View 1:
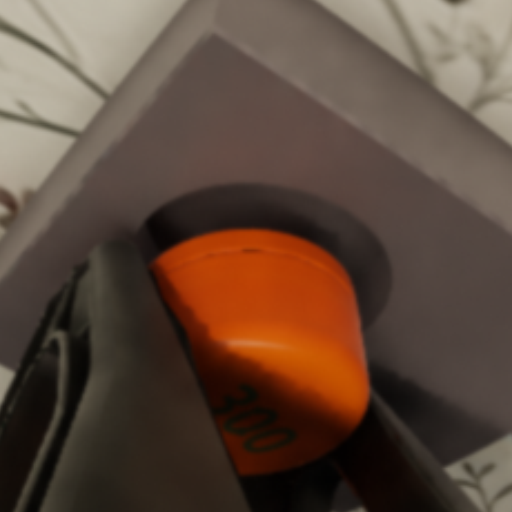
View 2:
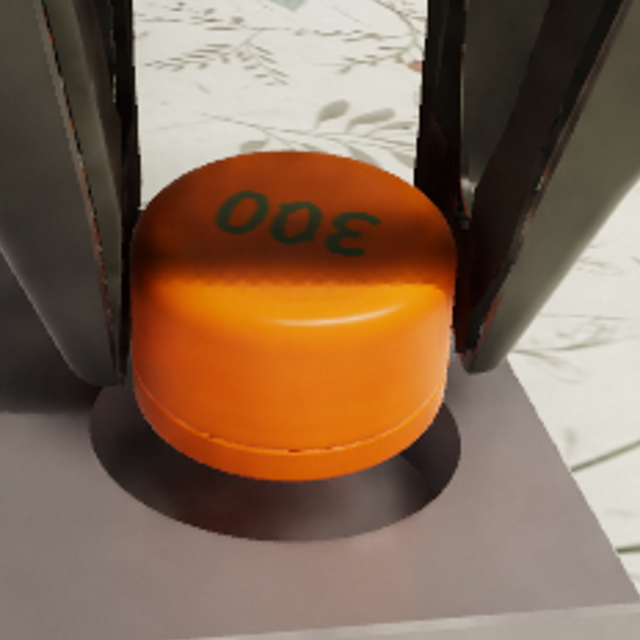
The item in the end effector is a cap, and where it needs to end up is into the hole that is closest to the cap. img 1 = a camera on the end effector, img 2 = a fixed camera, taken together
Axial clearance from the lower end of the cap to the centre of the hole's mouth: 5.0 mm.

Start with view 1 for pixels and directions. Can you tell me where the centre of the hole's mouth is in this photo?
(259,280)
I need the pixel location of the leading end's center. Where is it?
(242,311)
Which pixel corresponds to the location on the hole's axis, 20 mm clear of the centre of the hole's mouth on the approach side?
(243,403)
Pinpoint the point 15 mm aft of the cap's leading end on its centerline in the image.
(248,401)
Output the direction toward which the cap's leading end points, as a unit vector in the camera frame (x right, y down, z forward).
[-0.05, -0.62, 0.78]
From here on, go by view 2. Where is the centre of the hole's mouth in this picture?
(280,424)
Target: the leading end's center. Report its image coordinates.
(292,372)
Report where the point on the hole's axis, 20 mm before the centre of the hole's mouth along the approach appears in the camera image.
(299,244)
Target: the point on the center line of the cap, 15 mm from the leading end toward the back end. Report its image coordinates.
(296,249)
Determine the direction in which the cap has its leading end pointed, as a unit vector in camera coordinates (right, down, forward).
[-0.12, 0.80, 0.59]
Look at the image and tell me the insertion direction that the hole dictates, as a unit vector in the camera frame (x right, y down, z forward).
[-0.16, 0.88, 0.44]
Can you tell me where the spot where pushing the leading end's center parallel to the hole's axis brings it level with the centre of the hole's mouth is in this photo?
(287,414)
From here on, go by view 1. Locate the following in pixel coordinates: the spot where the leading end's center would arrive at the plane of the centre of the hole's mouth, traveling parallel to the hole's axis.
(246,283)
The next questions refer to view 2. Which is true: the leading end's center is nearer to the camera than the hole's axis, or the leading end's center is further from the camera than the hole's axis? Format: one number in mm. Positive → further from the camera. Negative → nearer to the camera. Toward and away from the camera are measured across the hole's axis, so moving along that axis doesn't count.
+1.9
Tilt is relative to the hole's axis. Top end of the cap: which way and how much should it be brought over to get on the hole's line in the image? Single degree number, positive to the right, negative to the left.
3.1°
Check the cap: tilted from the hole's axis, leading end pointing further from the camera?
Yes
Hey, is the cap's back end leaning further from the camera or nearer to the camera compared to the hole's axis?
Nearer
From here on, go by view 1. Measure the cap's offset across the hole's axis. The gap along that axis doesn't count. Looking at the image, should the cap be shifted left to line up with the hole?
No
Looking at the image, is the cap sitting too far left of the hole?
Yes
